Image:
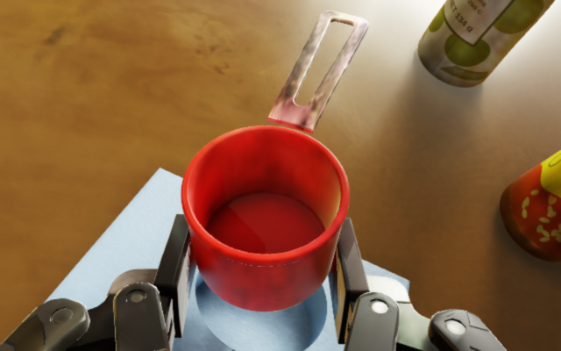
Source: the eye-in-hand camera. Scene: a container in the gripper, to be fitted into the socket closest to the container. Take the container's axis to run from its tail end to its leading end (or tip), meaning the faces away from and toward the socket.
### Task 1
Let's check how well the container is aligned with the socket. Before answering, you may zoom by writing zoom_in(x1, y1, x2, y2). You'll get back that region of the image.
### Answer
zoom_in(80, 11, 420, 351)
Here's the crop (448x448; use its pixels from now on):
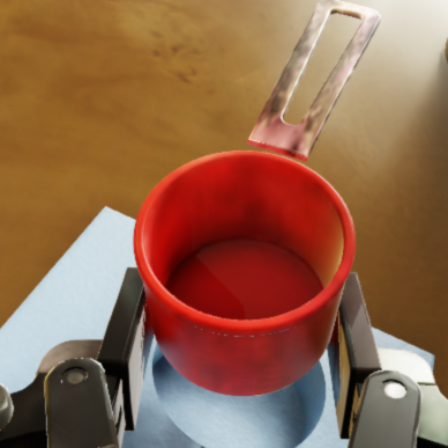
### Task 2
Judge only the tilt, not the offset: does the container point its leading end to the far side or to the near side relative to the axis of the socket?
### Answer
Far side
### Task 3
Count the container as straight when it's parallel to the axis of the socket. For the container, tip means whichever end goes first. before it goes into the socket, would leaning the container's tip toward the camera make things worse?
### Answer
no
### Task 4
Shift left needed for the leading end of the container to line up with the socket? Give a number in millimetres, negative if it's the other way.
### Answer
-7
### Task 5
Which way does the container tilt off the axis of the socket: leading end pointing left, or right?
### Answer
Right
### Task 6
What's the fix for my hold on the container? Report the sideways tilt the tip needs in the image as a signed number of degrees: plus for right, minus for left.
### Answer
-10°
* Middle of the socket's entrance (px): (241, 371)
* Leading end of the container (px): (243, 309)
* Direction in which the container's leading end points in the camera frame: [-0.04, 0.61, 0.79]
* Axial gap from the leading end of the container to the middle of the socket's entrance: 28 mm
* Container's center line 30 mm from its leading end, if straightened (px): (276, 234)
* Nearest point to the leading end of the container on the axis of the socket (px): (268, 315)
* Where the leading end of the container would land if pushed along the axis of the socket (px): (218, 366)
